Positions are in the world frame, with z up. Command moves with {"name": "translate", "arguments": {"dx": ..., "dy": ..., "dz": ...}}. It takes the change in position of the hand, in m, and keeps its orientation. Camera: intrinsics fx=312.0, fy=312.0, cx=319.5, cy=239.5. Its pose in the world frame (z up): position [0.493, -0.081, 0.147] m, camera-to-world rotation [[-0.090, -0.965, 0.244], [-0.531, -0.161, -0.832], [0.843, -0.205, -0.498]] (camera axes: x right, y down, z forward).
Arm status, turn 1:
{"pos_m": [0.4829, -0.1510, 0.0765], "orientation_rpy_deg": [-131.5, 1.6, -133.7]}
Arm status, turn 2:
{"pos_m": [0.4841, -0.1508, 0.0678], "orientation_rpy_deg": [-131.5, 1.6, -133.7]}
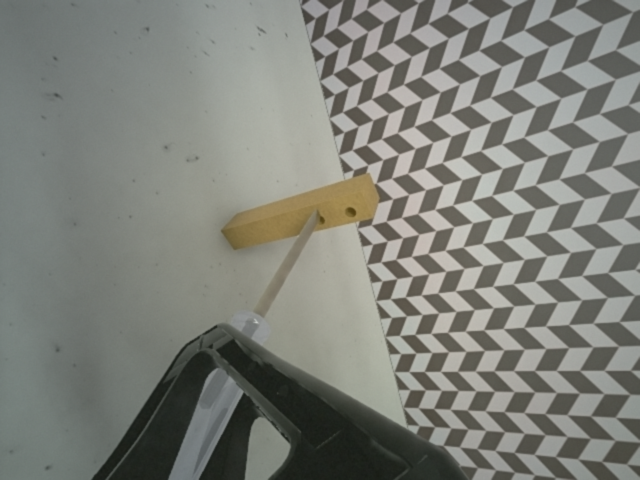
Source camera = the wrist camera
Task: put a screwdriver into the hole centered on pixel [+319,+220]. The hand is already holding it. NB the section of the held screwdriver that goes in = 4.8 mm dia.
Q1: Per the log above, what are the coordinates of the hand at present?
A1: [0.4841, -0.1508, 0.0678]
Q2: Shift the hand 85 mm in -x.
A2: {"name": "translate", "arguments": {"dx": -0.0850, "dy": 0.0000, "dz": 0.0000}}
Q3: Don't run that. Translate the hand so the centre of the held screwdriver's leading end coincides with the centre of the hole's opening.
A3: {"name": "translate", "arguments": {"dx": -0.0018, "dy": -0.0060, "dz": -0.0034}}
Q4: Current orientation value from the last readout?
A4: [-131.5, 1.6, -133.7]
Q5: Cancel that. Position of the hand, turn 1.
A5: [0.4829, -0.1510, 0.0765]
